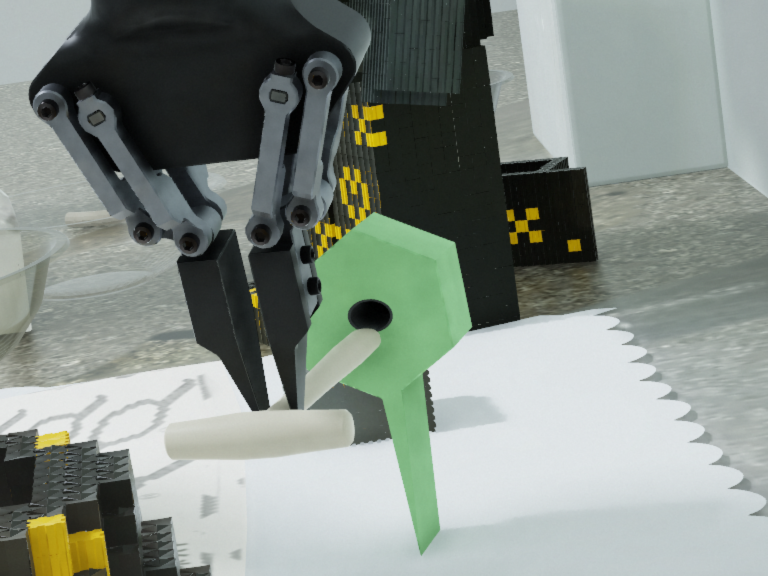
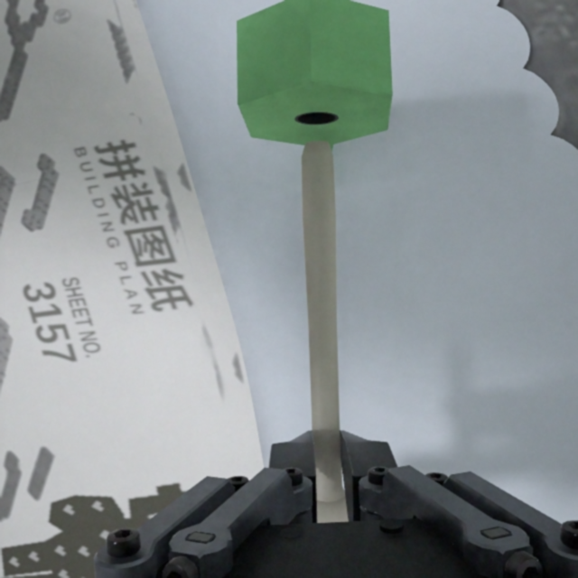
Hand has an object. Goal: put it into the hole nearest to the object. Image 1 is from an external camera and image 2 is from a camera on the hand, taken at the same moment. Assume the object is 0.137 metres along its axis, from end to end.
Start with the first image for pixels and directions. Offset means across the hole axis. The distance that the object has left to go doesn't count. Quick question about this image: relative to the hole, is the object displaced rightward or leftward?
It's displaced rightward.

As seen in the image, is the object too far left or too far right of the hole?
Too far right

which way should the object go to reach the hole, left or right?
left

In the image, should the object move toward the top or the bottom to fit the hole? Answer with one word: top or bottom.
top

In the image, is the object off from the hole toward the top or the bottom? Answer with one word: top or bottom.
bottom
